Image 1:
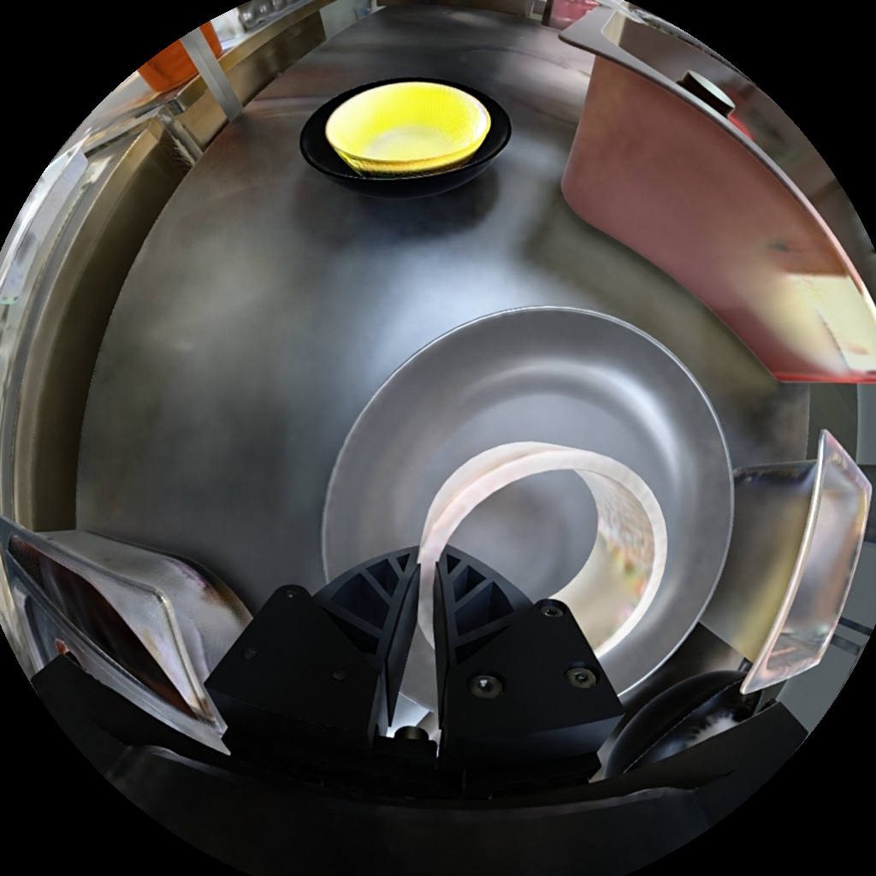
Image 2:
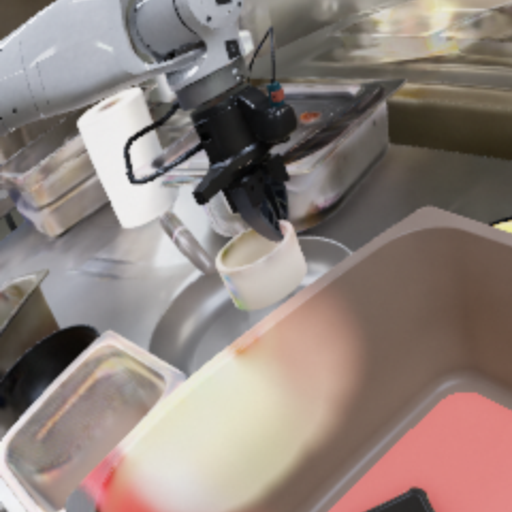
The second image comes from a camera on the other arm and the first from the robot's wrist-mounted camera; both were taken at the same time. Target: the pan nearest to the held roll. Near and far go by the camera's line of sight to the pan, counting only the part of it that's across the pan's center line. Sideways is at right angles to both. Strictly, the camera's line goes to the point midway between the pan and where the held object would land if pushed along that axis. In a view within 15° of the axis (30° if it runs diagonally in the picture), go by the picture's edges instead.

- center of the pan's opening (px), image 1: [575, 552]
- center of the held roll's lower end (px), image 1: [521, 538]
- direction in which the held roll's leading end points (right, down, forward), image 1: [0.00, -0.03, 1.00]
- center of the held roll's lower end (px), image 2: [269, 283]
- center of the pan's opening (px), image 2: [249, 305]
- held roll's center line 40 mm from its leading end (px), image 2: [255, 251]
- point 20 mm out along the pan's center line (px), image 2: [242, 289]
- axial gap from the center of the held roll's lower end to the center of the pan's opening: 5 mm
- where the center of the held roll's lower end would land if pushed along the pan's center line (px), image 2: [271, 287]
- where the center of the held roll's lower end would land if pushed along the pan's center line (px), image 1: [519, 535]
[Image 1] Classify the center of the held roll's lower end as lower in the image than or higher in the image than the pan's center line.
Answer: higher
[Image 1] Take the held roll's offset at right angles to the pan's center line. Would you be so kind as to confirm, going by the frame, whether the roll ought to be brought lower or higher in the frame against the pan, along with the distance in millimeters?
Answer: Lower, 11 mm
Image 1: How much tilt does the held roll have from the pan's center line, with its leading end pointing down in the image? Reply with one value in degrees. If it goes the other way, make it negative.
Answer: -3
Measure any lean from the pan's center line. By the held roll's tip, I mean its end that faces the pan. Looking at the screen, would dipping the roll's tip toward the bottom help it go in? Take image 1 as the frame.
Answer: Yes
